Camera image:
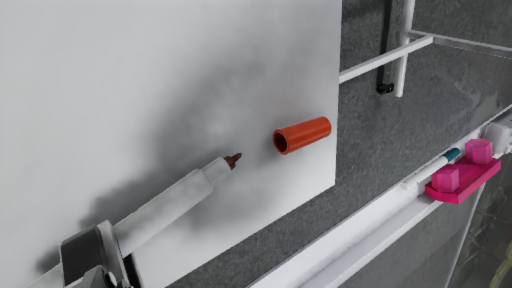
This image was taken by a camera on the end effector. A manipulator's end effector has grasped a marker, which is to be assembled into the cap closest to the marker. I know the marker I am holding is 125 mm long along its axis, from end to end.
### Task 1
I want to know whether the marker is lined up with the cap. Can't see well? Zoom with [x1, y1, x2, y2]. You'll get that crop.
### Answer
[180, 100, 310, 230]
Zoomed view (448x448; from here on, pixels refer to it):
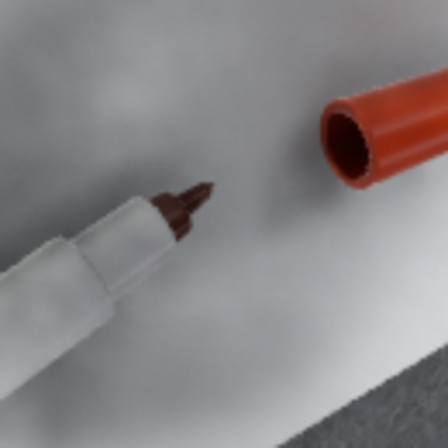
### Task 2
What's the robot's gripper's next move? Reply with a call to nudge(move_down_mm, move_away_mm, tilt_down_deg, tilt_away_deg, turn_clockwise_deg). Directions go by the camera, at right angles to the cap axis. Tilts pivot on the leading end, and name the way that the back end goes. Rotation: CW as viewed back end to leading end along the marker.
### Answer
nudge(1.8, 0.5, -15, -5, 0)
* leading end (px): (214, 183)
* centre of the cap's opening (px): (345, 146)
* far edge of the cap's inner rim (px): (328, 152)
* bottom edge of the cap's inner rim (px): (357, 178)
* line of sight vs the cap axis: 57 deg
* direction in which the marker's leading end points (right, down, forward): [0.74, -0.54, 0.40]
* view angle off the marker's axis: 69 deg
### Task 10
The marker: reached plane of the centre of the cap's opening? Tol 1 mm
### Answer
no
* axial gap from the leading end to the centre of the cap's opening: 27 mm
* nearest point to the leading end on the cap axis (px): (216, 193)
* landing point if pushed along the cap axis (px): (344, 136)
